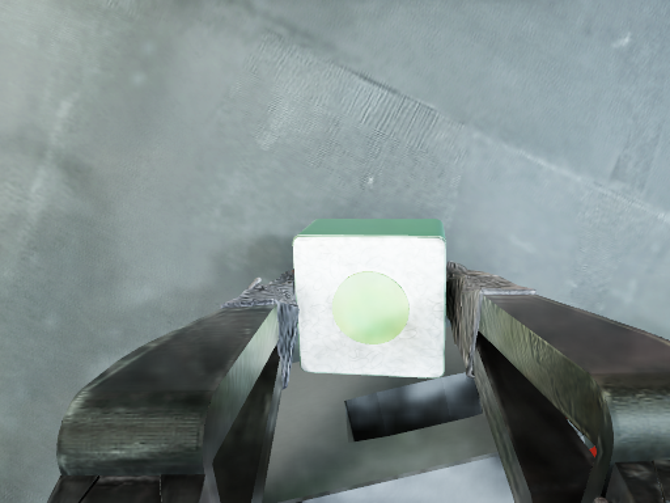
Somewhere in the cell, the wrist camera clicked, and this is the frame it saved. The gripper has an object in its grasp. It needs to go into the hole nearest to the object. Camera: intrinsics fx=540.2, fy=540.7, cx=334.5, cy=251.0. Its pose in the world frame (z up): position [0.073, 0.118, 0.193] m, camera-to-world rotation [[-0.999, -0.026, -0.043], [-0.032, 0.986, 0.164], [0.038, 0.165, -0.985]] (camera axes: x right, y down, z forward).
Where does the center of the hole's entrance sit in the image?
(417, 404)

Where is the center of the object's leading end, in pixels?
(374, 357)

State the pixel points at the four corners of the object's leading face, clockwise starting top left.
(317, 339), (443, 344), (444, 379), (300, 372)

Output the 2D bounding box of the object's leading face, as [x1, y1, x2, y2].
[300, 339, 444, 379]

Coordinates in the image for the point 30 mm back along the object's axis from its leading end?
(372, 252)

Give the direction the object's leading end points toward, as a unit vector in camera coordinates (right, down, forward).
[0.04, 0.97, 0.25]

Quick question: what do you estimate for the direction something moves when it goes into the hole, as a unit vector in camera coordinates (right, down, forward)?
[0.22, 0.96, 0.17]

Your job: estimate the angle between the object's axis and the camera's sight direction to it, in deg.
64.4°

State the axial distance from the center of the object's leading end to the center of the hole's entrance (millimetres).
14.5 mm

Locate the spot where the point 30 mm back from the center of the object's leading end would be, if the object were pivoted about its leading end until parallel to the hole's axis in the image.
(351, 253)

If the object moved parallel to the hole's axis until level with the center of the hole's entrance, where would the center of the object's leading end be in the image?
(385, 405)

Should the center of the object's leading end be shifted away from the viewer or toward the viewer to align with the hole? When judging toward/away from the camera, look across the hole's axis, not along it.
Toward

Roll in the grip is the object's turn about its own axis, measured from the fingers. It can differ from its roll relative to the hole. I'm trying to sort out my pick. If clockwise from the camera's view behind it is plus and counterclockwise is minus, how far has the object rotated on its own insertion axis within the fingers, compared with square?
9.7°

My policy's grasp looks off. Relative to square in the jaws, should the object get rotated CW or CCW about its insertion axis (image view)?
CCW

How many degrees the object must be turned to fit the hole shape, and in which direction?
13.1° counterclockwise

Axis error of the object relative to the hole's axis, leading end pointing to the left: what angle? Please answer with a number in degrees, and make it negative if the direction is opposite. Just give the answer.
10.5

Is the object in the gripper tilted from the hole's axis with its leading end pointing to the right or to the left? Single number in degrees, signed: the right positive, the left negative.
-10.5

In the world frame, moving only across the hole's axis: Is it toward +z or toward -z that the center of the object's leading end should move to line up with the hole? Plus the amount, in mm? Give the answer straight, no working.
+z, 3.5 mm

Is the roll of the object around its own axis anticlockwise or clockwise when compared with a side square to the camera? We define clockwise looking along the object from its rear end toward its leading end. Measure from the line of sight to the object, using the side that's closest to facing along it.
Clockwise

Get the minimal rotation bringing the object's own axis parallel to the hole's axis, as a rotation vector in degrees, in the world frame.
[5, 1, 10]

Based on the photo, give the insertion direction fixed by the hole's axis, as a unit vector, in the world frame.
[-0.25, 0.97, 0.00]

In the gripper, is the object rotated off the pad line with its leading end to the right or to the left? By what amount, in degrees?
Right, 0.8°

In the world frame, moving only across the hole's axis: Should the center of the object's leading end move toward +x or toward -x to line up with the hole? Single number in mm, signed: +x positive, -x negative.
-8.2

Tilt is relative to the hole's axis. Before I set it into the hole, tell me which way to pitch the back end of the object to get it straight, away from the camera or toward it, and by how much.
Away from the camera by 4.2°

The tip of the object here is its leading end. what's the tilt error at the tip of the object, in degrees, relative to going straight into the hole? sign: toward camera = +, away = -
-4.2°
